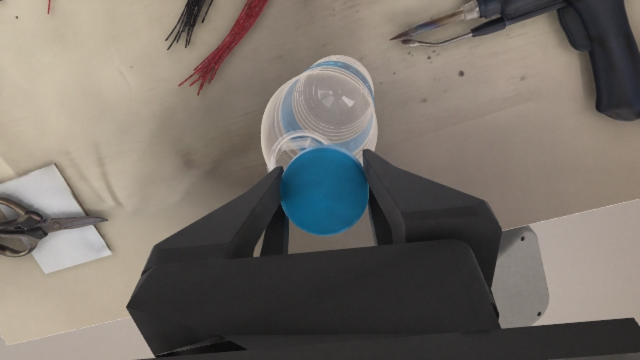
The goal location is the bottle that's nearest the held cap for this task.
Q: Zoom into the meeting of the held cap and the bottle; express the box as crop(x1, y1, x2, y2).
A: crop(220, 70, 430, 280)
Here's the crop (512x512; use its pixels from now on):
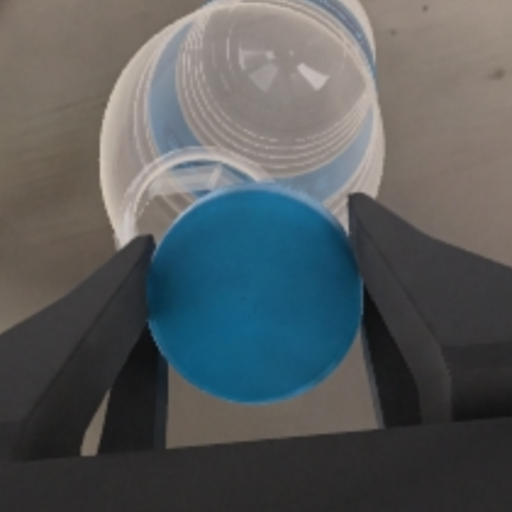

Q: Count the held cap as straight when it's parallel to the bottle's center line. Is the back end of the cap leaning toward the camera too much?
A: Yes

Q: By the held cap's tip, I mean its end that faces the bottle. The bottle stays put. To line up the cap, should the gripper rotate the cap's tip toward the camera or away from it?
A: Rotate the tip 12° toward the camera.

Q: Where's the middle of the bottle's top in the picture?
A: (193, 257)

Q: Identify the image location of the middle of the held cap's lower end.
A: (257, 283)

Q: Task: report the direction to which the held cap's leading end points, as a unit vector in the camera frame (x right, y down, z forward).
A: [0.06, -0.17, 0.98]

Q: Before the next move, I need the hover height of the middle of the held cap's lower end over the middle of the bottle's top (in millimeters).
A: 6.0

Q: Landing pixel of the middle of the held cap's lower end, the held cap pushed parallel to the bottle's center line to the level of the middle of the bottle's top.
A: (260, 270)

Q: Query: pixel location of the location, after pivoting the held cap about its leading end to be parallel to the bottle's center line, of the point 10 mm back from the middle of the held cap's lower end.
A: (250, 307)
